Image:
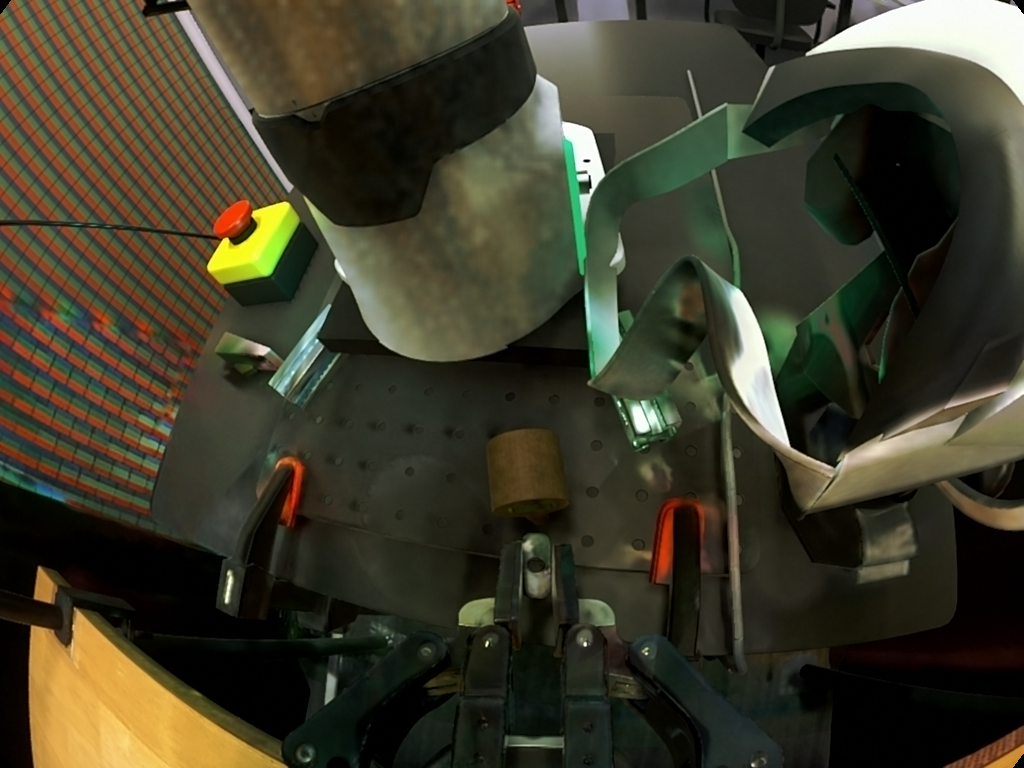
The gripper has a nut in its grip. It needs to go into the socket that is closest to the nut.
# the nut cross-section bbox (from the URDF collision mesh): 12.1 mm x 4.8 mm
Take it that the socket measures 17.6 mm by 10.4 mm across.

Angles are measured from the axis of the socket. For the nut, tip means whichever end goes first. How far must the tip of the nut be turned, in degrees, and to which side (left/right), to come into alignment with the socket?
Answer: 6 degrees, left

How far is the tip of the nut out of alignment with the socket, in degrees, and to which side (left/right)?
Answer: 6 degrees, right

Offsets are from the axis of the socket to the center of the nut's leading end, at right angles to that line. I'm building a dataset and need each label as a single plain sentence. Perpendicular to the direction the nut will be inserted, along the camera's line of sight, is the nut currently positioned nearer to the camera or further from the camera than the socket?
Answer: It is positioned nearer to the camera.

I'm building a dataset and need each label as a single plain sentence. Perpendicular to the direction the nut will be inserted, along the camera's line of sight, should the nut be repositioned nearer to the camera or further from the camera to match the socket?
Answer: It should be repositioned further from the camera.
